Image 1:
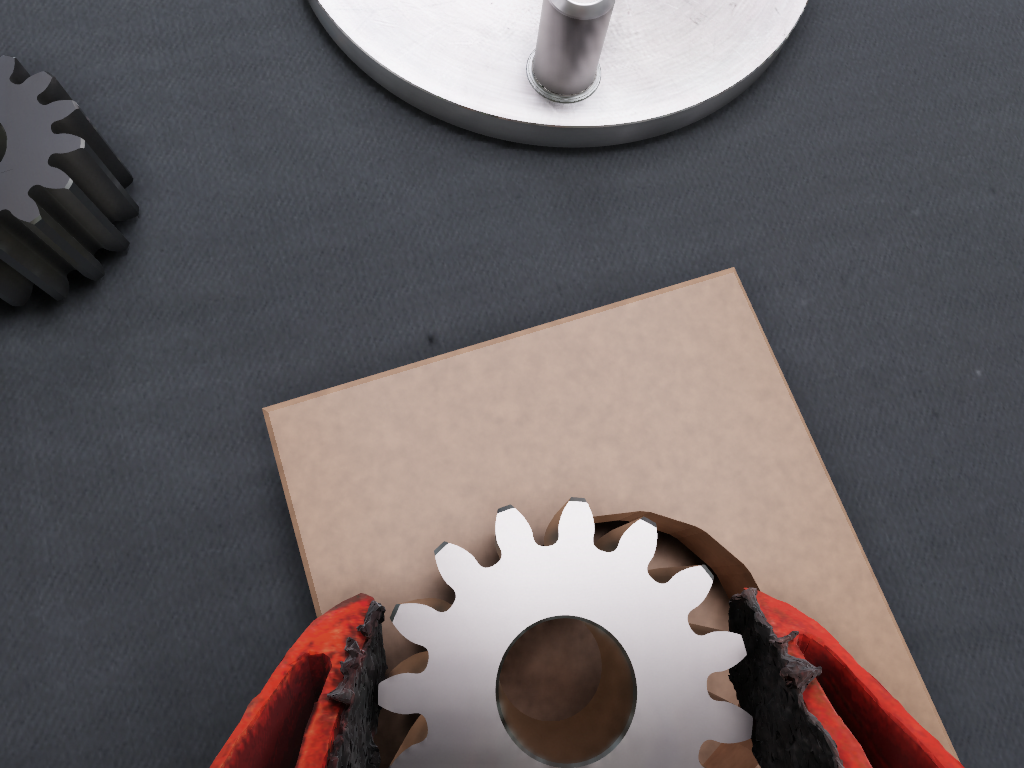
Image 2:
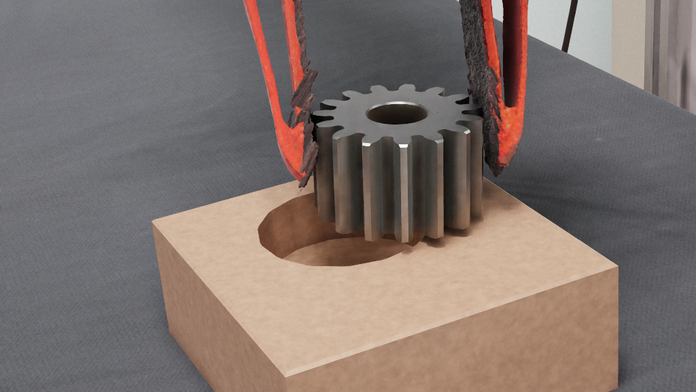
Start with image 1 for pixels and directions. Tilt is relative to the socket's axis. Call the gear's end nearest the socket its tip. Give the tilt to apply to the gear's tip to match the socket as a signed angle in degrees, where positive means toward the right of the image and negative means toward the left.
-3°
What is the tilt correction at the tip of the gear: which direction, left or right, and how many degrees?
Left, 3°
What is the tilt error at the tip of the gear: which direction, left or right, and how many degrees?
Right, 3°
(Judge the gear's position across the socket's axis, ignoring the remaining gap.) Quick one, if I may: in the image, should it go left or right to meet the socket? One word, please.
right
